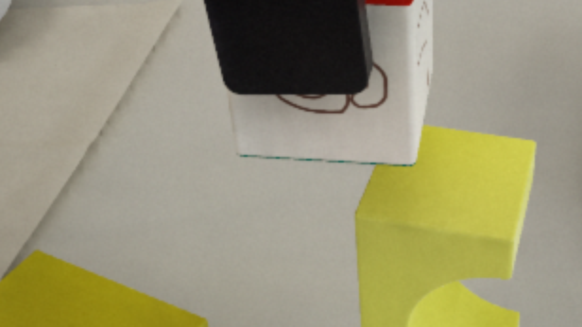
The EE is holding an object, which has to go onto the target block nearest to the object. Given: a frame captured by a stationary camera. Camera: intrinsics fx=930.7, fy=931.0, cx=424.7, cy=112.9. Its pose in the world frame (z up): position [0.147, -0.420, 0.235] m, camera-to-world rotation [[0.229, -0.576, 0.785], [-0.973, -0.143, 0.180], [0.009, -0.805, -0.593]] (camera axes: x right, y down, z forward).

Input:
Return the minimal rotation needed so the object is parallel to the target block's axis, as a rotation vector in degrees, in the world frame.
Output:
[1, 0, 0]
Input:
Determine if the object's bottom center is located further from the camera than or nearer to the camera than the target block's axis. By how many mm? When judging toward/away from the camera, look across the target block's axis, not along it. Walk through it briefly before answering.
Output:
Bottom at (340, 108), target block at (449, 174)
Gap along the axis ≈ 17.3 mm
Pushed straight on, it lands at (344, 183)
Its miss has a component of 7.5 px nearer to the camera
Scale that way ≈ 3.46 px/mm
Offset = 7.5 / 3.46 = 2.2 mm
So: 2.2 mm nearer
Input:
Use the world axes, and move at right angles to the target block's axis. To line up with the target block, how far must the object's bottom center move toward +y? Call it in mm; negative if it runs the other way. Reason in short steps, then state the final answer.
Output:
Move to the right ≈ 19.7 mm, along [0.26, -0.97, 0.00]
Move further from the camera ≈ 2.2 mm, along [0.97, 0.26, 0.00]
y: 19.7 × -0.97 + 2.2 × 0.26 = -18.5 mm
So: -18.5
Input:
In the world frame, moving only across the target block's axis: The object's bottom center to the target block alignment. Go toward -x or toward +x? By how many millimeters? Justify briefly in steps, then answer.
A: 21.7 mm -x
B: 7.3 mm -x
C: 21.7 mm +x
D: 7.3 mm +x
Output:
Move to the right ≈ 19.7 mm, along [0.26, -0.97, 0.00]
Move further from the camera ≈ 2.2 mm, along [0.97, 0.26, 0.00]
x: 19.7 × 0.26 + 2.2 × 0.97 = 7.3 mm
So: D
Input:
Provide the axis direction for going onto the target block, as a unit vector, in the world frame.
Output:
[0.00, 0.00, -1.00]
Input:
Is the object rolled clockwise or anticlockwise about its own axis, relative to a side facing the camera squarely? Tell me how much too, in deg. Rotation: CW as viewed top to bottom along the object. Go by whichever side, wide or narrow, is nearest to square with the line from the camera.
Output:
13° clockwise
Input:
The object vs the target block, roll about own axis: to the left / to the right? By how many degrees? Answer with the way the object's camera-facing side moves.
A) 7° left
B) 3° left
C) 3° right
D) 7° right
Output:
D
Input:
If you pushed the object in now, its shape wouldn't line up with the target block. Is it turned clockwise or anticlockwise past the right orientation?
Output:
It's turned anticlockwise past it.
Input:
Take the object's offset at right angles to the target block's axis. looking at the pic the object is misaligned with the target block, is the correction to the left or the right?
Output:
to the right
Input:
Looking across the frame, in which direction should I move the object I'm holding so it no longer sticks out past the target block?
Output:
To the right.
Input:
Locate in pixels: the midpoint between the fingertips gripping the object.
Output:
(326, 31)
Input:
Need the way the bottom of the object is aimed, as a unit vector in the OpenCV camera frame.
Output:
[0.01, 0.81, 0.59]
